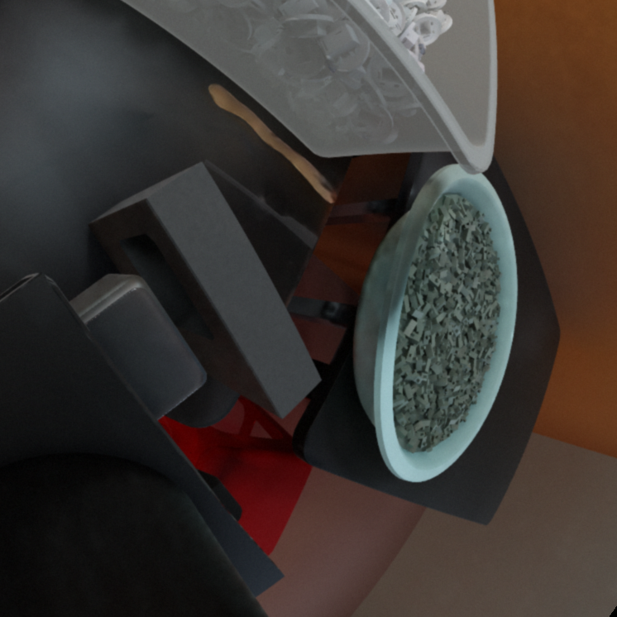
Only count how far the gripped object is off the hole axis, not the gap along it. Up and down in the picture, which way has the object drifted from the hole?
Down

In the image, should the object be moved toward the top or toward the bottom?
Top

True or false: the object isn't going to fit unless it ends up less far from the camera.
False

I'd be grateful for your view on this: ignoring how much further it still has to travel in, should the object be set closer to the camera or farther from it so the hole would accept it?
farther

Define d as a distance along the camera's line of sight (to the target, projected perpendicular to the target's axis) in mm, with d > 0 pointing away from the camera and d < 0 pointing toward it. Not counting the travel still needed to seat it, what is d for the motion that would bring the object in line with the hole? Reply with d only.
11.8
